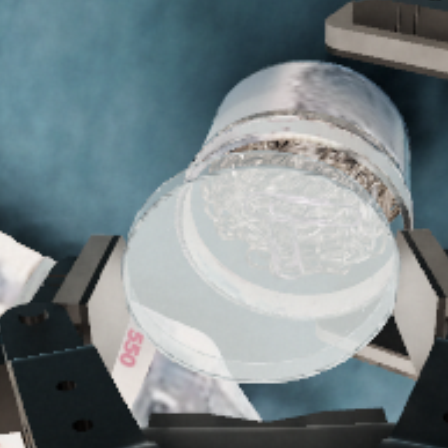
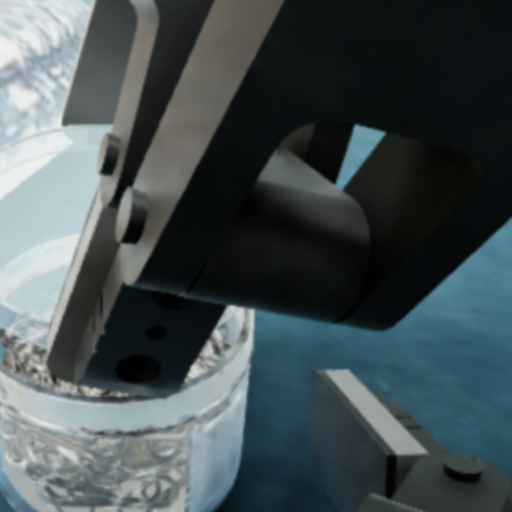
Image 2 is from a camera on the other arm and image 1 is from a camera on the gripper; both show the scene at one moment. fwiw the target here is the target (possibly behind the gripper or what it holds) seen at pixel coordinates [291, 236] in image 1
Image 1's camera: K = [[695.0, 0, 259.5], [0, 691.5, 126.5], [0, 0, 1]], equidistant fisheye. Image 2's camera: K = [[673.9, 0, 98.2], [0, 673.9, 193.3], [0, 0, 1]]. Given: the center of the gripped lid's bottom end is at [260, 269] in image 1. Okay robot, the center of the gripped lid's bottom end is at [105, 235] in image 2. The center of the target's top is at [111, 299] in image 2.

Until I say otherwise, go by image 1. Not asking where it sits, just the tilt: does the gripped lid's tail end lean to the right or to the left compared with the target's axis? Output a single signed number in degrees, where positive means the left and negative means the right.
-10

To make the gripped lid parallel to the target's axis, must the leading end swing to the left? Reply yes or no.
No

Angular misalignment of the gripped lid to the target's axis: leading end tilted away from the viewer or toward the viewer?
Away

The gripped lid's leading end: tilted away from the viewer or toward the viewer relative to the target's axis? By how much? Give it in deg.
Away, 6°

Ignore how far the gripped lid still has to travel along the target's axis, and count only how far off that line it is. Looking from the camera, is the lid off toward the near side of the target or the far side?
Far side

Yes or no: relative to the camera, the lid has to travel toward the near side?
Yes
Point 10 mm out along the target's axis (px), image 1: [285, 264]
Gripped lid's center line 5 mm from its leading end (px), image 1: [260, 283]
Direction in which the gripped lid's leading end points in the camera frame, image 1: [-0.02, -0.44, 0.90]
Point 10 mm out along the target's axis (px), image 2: [109, 258]
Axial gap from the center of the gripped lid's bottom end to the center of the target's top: 11.8 mm
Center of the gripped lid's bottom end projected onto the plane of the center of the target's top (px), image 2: [107, 283]
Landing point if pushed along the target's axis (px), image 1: [268, 237]
